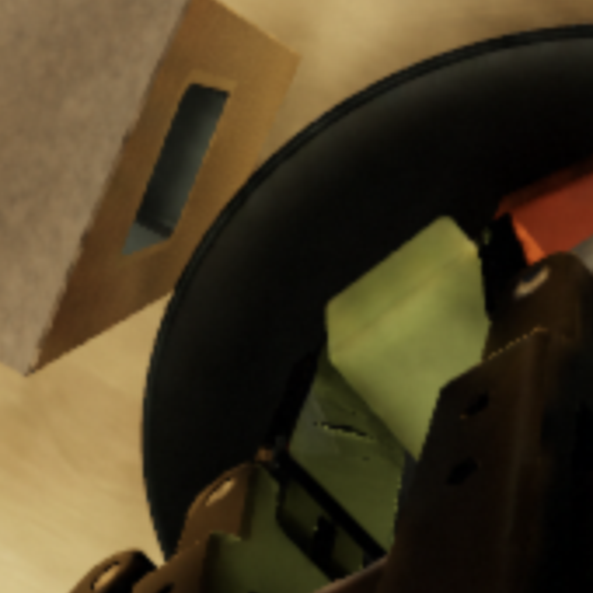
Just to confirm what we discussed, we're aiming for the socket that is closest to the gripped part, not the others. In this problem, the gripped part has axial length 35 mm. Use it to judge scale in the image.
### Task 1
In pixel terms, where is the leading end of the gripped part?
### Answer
[389, 279]

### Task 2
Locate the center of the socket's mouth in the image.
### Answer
[178, 169]

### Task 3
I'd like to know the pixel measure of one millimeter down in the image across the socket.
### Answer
6.0

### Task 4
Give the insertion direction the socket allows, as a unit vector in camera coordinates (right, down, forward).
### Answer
[-0.91, -0.41, 0.08]

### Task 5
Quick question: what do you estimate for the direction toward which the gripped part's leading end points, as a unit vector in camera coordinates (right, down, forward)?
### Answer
[-0.64, -0.77, -0.08]

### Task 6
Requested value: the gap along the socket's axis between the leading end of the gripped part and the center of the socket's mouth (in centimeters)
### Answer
3.90 cm

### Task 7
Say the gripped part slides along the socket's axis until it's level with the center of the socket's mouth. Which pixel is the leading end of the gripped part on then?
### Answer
[174, 177]

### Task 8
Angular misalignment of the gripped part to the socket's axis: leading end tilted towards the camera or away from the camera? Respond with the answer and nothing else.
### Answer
Towards

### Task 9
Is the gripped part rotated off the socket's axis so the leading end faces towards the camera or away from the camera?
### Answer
Towards

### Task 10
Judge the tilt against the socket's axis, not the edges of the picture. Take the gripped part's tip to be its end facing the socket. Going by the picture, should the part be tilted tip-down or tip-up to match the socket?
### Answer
tip-down

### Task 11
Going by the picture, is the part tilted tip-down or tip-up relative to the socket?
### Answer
tip-up

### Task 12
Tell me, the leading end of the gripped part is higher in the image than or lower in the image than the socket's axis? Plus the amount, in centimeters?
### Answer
Lower, 0.15 cm

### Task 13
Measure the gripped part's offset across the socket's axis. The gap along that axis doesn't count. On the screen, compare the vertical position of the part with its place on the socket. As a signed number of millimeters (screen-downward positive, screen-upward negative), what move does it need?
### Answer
-1.5 mm

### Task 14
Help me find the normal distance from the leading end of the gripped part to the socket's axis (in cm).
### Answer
0.15 cm

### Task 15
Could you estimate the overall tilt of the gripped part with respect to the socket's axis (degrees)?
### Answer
27°
